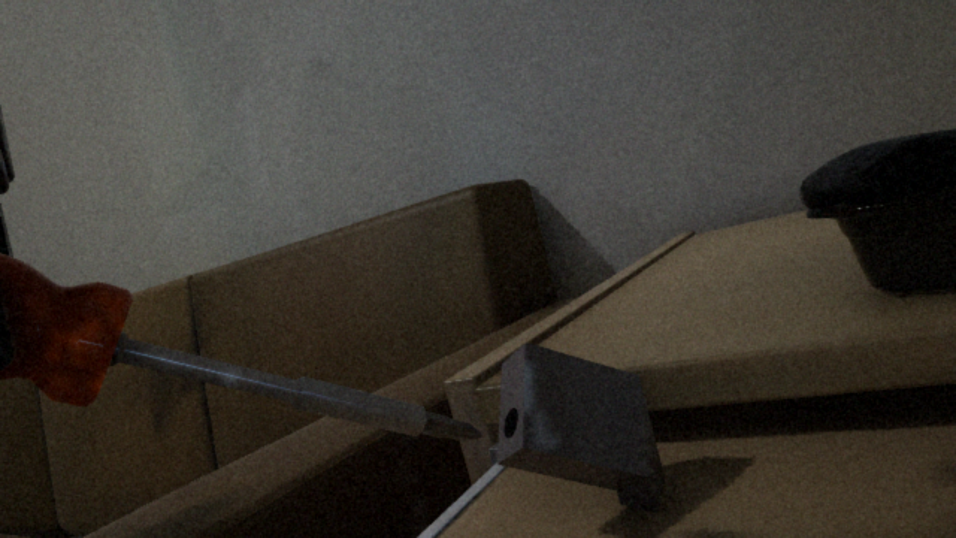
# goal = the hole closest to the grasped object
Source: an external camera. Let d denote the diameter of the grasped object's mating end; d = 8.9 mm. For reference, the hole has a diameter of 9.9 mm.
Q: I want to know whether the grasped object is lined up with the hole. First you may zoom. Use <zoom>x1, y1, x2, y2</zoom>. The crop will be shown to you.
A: <zoom>360, 348, 550, 538</zoom>
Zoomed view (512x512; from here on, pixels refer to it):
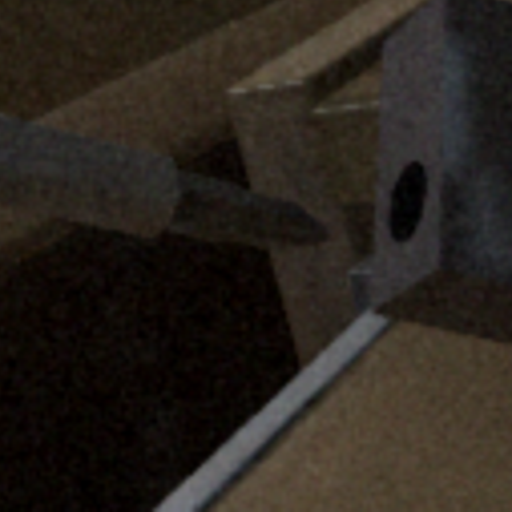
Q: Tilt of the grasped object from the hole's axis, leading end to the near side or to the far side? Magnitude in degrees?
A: Far side, 9 degrees
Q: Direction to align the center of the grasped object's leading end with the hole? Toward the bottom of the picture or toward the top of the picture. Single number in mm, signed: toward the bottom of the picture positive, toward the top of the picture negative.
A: -6
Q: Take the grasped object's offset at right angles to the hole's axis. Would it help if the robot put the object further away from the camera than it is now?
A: Yes
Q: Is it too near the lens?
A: Yes
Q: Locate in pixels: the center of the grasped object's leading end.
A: [324, 236]
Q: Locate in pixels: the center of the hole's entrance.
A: [407, 201]
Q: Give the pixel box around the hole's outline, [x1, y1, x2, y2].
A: [388, 161, 426, 242]
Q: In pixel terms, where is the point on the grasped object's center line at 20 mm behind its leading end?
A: [174, 200]
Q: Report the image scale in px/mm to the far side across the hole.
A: 3.4
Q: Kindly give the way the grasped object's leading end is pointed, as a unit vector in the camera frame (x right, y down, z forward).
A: [0.83, 0.32, 0.45]
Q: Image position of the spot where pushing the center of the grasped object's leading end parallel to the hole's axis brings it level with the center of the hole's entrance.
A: [411, 257]
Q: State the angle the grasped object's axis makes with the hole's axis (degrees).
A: 9 degrees
